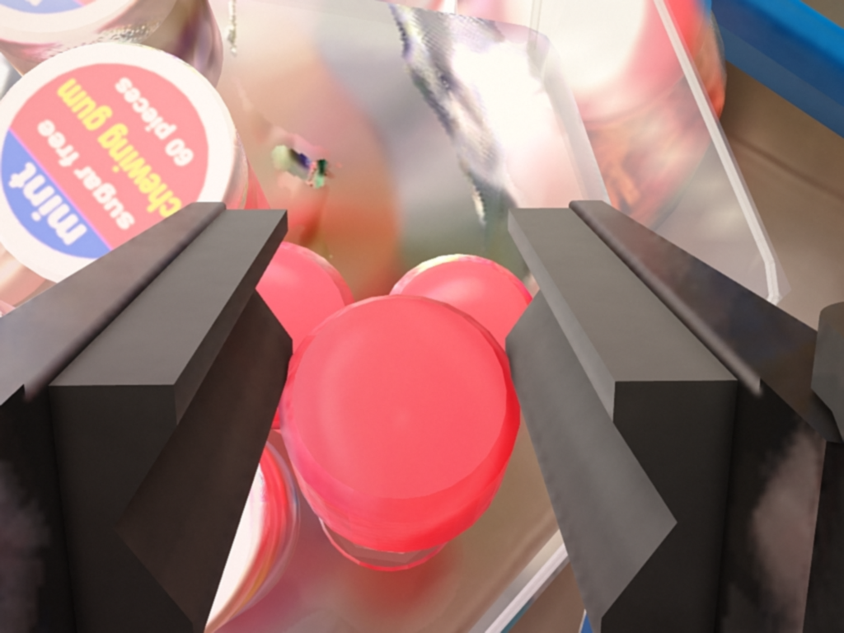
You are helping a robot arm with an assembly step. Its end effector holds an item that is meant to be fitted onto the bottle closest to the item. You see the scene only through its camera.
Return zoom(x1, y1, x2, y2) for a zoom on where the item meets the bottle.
zoom(200, 220, 550, 570)
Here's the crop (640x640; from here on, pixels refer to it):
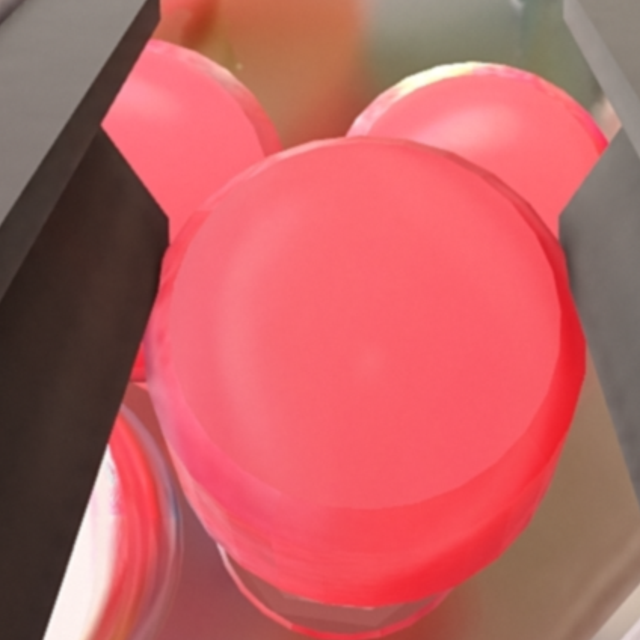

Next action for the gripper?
Swing the item's rear end 14 degrees toward the bottom of the picture, pivoting on its leading end. Shift the item 2.2 mm to the left and 5.7 mm toward the bottom of the picture. Then slide it straight on.
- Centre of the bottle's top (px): (342, 497)
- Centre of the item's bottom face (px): (365, 410)
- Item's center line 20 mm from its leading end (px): (365, 313)
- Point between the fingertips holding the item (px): (363, 120)
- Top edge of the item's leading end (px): (366, 230)
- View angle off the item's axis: 18 degrees
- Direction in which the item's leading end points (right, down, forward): [-0.02, 0.43, 0.90]

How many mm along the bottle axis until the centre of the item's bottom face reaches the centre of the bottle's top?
Hard to tell from nearly end-on: about 31 to 48 mm. A look from the side would help.
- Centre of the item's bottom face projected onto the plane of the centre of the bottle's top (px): (367, 434)
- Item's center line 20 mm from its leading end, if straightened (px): (364, 390)
